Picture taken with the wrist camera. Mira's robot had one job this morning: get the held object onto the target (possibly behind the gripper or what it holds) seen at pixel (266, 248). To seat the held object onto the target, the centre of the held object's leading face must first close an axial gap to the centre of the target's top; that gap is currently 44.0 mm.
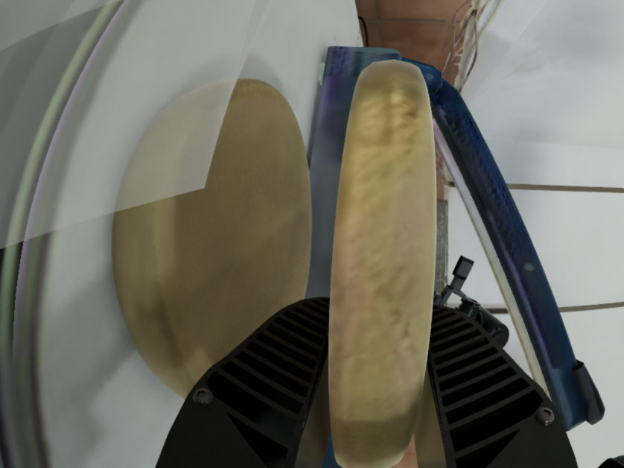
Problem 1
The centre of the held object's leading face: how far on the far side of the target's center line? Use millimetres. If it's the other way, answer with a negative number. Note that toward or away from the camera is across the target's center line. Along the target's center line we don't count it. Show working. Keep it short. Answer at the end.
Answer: Leading end at [355, 265], target at [266, 248]
Gap along the axis ≈ 44.0 mm
Pushed straight on, it lands at [248, 255]
Its miss has a component of 17.5 px closer to the camera
Scale that way ≈ 1.0 px/mm
Offset = 17.5 / 1.0 = 17.5 mm
=> -17.5
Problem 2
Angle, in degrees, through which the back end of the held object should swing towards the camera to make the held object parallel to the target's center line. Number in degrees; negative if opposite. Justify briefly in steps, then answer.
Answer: If it were straight, the held object would be seen about 81° from end-on
It's seen about 87° from end-on
Its back end leans 87 - 81 = 6° farther from the camera, so its leading end points closer to the camera
=> 6
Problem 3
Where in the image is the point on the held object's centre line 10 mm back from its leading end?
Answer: [382, 267]
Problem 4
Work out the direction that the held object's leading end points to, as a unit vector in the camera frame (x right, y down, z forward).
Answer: [-1.00, -0.06, 0.00]
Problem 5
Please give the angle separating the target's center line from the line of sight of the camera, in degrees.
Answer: 66
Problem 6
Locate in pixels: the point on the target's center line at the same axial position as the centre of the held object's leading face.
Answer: [363, 256]
